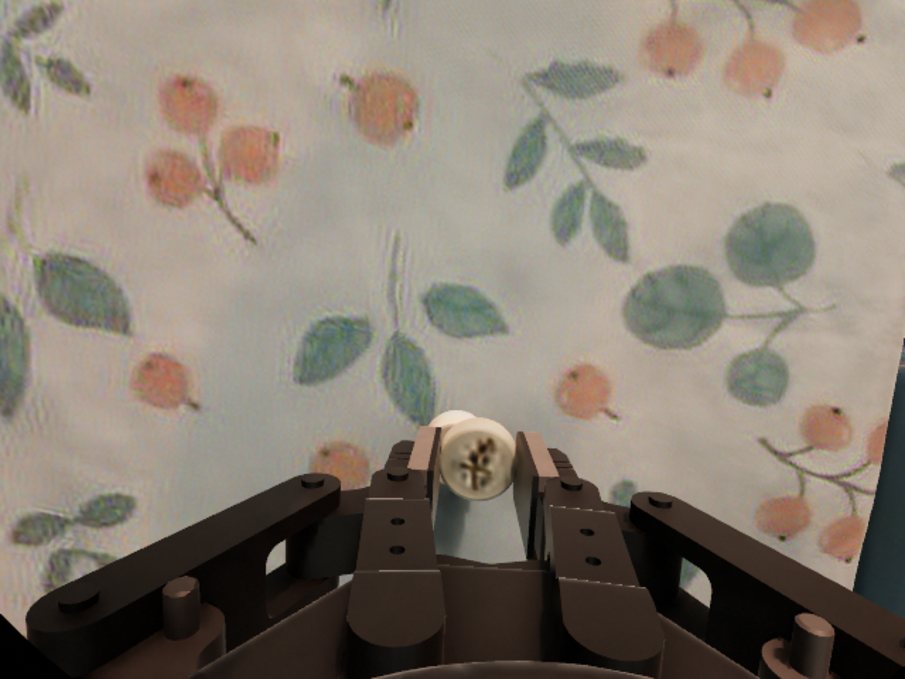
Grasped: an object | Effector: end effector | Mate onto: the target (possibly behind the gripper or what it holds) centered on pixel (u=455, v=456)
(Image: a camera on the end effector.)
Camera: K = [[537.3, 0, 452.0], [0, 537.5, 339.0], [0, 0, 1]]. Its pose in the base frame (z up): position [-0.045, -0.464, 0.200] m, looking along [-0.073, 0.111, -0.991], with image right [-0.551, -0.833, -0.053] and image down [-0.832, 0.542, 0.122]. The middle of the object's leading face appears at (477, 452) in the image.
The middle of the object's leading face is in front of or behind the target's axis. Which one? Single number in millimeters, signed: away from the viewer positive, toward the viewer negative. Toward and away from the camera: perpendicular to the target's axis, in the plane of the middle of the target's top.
-7

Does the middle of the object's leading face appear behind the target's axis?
no

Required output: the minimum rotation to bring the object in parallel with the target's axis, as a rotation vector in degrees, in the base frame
[1, 3, 0]

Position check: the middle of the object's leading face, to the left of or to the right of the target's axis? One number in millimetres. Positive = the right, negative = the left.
7

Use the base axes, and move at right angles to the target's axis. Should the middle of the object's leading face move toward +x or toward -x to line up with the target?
-x

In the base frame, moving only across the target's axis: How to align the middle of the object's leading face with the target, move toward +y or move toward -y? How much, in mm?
+y, 10 mm

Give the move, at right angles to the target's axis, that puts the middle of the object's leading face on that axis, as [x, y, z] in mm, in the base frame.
[-1.1, 9.9, 0.0]

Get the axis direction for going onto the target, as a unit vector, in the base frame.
[0.00, 0.00, -1.00]
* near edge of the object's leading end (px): (480, 416)
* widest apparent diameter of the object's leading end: 76 px
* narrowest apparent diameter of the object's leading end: 72 px
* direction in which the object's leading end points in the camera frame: [0.04, -0.17, 0.98]
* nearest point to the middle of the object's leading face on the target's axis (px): (453, 471)
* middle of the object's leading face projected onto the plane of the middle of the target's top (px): (478, 438)
